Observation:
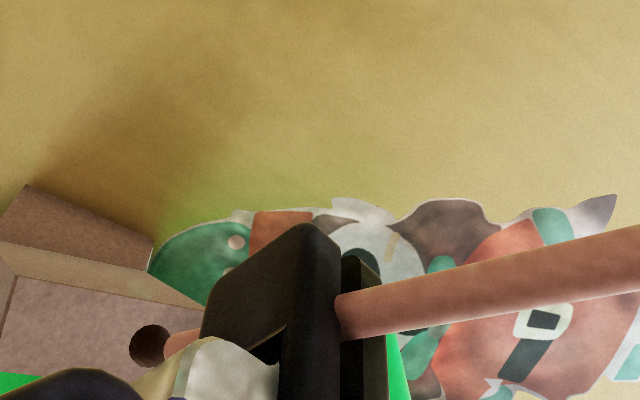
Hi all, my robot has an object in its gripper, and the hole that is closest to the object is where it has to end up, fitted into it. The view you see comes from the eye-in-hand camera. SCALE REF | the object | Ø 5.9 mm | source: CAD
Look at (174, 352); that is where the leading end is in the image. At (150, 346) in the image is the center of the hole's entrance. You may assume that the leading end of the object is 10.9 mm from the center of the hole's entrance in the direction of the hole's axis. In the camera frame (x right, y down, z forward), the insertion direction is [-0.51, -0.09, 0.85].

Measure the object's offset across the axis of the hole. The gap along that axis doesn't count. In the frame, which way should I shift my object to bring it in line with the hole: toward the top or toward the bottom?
bottom
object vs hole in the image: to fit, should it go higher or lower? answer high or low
low
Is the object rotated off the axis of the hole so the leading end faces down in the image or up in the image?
down
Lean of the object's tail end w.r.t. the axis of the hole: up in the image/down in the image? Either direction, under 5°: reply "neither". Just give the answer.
up
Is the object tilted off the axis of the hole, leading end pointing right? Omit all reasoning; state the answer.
no
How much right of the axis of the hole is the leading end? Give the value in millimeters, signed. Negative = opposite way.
0.6
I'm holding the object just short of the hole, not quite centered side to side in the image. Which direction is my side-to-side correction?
Leftward.
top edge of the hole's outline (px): (150, 324)
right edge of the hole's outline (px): (172, 342)
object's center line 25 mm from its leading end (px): (270, 332)
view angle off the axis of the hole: 24°
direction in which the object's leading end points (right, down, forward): [-0.69, 0.26, 0.67]
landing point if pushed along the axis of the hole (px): (153, 335)
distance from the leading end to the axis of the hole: 1.9 mm
